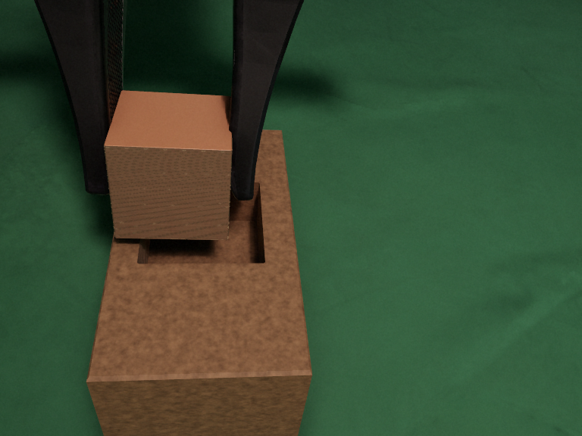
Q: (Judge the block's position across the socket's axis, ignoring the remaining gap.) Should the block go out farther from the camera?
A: No
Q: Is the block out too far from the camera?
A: Yes
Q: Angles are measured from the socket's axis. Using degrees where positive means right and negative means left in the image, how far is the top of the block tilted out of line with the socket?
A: 2°
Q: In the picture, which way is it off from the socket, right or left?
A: left
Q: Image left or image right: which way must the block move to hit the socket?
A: Image right
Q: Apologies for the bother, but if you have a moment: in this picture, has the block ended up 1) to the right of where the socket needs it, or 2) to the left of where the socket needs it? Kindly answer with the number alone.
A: 2
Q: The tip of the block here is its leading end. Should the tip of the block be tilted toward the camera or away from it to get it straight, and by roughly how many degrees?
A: Away from the camera, 6°
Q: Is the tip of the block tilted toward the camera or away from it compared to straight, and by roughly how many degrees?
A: Toward the camera, 6°
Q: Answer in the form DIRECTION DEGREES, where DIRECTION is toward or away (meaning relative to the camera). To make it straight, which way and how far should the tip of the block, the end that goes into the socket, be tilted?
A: away 6
